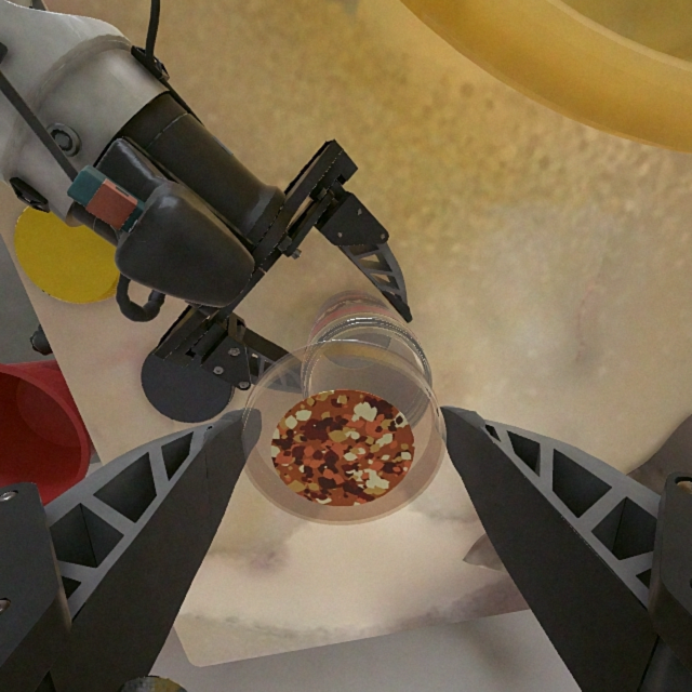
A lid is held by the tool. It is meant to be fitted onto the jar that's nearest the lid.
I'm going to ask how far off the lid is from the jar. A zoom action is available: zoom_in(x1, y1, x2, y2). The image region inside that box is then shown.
zoom_in(180, 230, 540, 590)
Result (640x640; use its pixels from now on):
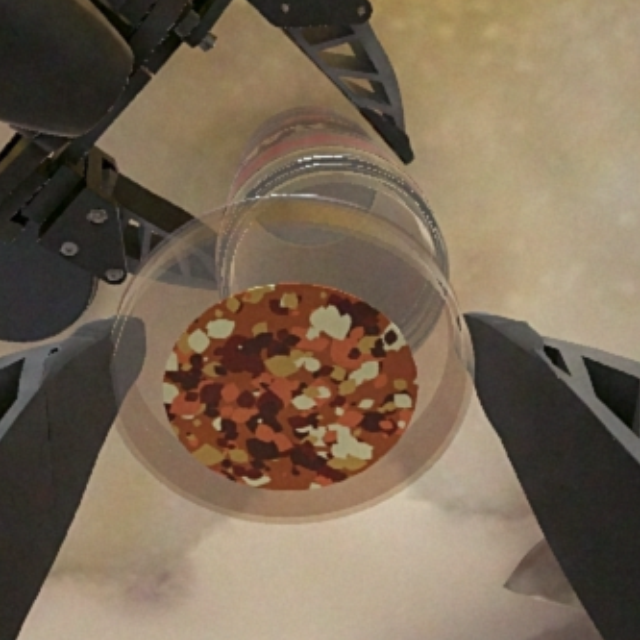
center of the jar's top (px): (335, 286)
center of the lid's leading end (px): (289, 352)
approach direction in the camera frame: [-0.03, -0.27, 0.96]
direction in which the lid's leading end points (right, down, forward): [-0.03, -0.38, 0.92]
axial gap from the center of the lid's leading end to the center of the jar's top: 38 mm
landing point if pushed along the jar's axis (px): (286, 277)
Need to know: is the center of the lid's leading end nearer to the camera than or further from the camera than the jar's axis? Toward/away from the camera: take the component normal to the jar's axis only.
nearer
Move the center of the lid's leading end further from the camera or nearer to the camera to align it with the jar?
further
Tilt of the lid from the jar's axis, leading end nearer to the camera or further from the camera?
nearer
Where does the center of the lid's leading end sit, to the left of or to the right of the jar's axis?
left
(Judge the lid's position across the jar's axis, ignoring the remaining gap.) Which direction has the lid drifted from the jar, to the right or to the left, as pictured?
It has drifted to the left.
